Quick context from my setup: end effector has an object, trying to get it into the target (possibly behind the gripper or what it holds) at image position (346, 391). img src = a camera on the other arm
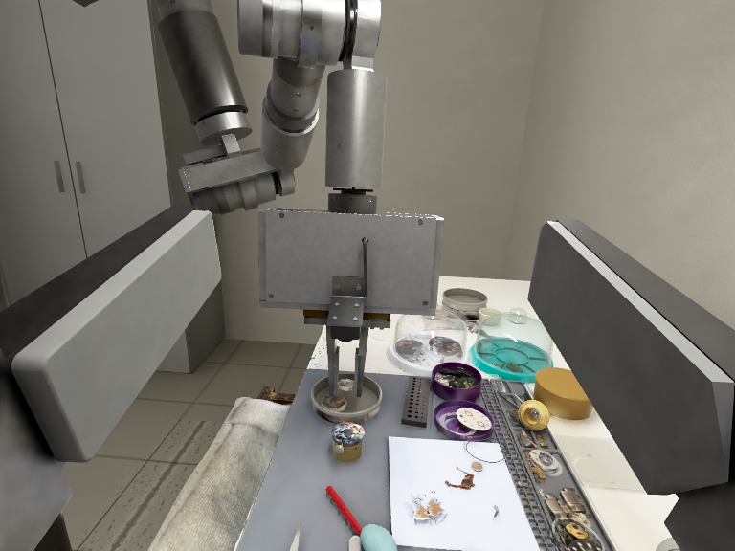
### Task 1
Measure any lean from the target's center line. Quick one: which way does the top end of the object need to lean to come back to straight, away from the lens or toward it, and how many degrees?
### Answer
Toward the lens, 6°
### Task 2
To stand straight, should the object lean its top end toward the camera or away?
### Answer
toward
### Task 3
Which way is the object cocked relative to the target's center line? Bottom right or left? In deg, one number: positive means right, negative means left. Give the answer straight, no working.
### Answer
-1
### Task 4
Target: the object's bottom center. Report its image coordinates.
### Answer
(346, 386)
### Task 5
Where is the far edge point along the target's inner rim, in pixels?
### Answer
(347, 373)
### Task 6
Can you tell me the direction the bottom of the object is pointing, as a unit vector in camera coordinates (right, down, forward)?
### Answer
[-0.05, 0.98, 0.21]
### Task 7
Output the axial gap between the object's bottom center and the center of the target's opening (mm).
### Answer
5 mm
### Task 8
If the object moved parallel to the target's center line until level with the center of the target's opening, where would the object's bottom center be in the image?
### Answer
(346, 391)
